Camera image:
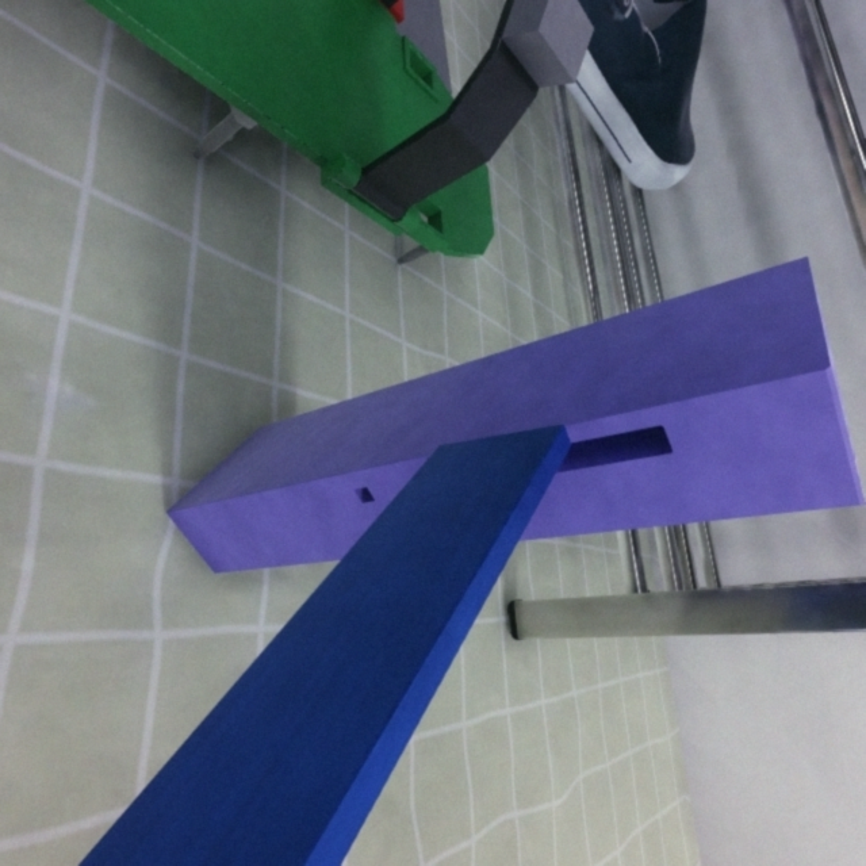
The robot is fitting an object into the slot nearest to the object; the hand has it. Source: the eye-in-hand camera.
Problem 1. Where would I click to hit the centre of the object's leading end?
(501, 444)

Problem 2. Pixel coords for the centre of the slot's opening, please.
(598, 451)

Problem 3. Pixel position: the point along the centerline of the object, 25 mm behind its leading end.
(434, 539)

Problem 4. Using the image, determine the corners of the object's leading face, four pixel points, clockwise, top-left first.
(439, 444), (564, 423), (572, 445), (447, 463)

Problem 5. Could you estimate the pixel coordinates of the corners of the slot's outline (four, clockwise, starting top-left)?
(530, 451), (662, 424), (673, 452), (542, 475)

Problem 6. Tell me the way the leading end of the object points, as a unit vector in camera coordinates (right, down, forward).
[0.45, -0.50, 0.74]

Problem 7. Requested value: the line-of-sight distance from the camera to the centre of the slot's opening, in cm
12.0 cm

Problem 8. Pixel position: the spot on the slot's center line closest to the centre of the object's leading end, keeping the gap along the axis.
(578, 512)

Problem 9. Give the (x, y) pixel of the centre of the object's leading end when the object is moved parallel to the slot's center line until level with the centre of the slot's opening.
(530, 391)

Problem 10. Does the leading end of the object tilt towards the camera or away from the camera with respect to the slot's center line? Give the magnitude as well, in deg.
2 degrees away

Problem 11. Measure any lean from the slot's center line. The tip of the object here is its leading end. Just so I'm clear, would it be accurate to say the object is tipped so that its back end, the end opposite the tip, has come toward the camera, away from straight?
Yes

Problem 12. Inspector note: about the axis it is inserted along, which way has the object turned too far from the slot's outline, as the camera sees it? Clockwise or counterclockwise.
clockwise

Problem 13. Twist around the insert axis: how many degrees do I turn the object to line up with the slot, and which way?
2°, counterclockwise

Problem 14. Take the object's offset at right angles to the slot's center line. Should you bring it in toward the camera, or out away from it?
Out away from it

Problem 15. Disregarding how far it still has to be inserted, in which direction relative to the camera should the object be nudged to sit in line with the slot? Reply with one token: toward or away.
away

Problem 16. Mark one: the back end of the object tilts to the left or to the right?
left

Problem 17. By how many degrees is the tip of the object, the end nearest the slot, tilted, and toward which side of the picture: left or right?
4° to the right
